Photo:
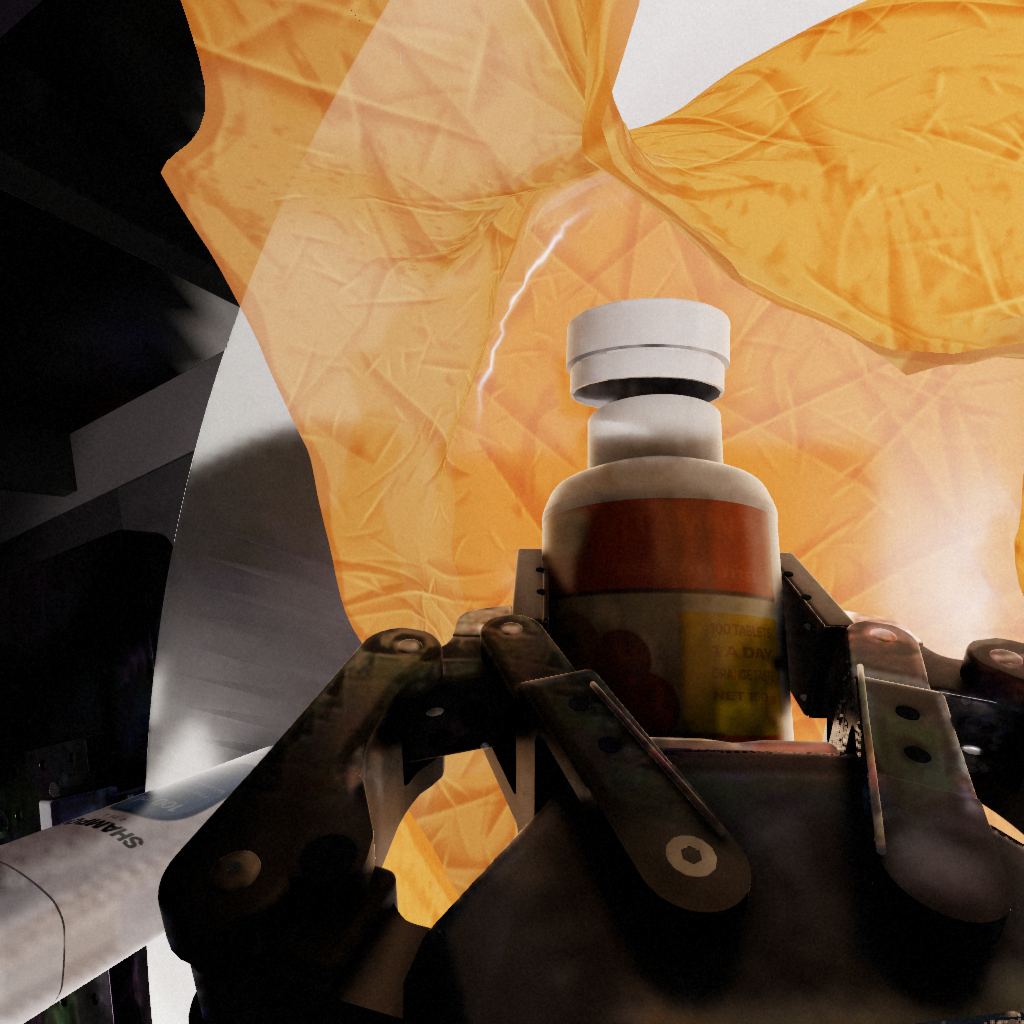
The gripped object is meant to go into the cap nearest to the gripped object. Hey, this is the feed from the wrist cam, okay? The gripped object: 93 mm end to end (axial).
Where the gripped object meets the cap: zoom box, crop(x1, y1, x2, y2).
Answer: crop(330, 220, 910, 800)
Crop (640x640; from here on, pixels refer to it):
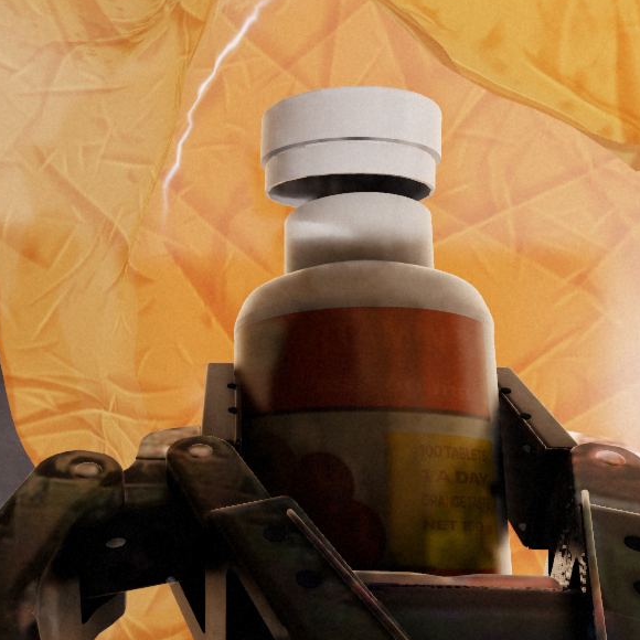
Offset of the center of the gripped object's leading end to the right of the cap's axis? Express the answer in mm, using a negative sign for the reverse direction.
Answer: +2
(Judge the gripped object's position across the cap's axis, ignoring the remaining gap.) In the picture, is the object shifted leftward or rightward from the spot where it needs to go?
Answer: It's shifted rightward.
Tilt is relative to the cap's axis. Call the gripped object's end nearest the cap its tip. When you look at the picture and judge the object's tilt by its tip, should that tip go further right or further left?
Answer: The tip should go further right.
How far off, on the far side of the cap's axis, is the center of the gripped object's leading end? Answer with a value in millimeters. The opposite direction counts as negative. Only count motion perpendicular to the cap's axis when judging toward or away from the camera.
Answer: +4
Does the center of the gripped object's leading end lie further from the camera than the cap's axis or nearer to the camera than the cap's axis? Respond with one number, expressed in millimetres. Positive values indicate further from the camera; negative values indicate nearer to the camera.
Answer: +4
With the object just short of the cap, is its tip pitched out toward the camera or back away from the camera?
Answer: Back away from the camera
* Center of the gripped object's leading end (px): [356, 223]
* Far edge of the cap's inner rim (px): [347, 210]
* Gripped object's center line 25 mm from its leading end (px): [359, 328]
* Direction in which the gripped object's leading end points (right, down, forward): [0.03, -0.96, 0.27]
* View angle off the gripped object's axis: 67.0°
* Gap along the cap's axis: 6 mm
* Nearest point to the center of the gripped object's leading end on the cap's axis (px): [347, 219]
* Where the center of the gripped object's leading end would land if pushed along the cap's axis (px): [356, 198]
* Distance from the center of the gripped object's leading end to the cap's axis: 5 mm
